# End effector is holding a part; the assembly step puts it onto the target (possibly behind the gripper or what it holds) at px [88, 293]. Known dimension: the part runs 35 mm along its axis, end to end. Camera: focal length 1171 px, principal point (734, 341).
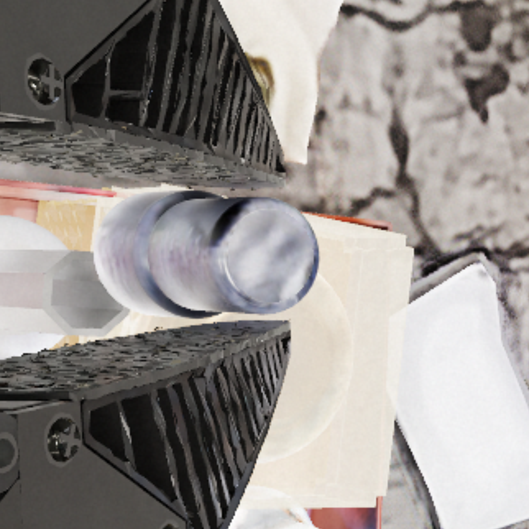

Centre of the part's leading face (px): (158, 254)
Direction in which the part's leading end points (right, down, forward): [-0.79, -0.05, 0.61]
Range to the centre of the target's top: 24.1 cm
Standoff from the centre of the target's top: 21.7 mm
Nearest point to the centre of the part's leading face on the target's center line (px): (149, 296)
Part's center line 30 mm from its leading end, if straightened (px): (257, 254)
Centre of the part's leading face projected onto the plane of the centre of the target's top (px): (97, 253)
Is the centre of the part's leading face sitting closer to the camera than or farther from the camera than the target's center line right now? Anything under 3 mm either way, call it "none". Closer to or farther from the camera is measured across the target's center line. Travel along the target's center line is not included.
none
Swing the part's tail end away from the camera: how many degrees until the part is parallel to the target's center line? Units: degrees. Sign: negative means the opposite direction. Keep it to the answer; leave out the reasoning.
1
